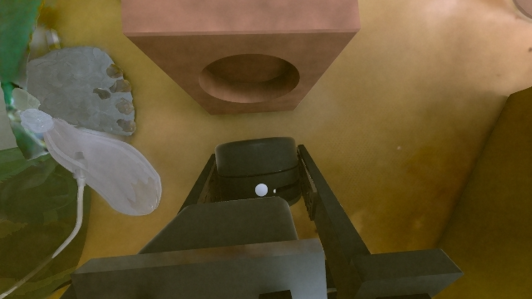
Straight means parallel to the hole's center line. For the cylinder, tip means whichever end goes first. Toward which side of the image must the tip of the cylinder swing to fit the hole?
Right
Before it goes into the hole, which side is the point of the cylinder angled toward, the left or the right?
It's angled toward the left.
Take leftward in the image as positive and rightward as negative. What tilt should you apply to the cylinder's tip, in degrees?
-2°
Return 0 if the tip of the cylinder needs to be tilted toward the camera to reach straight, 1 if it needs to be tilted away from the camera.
1
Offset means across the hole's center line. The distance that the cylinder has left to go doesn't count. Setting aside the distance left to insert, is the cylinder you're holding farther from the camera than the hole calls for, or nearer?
Farther
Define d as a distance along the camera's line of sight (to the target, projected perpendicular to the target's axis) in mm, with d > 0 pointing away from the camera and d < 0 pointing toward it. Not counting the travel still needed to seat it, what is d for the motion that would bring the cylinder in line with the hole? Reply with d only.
-20
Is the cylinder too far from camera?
Yes
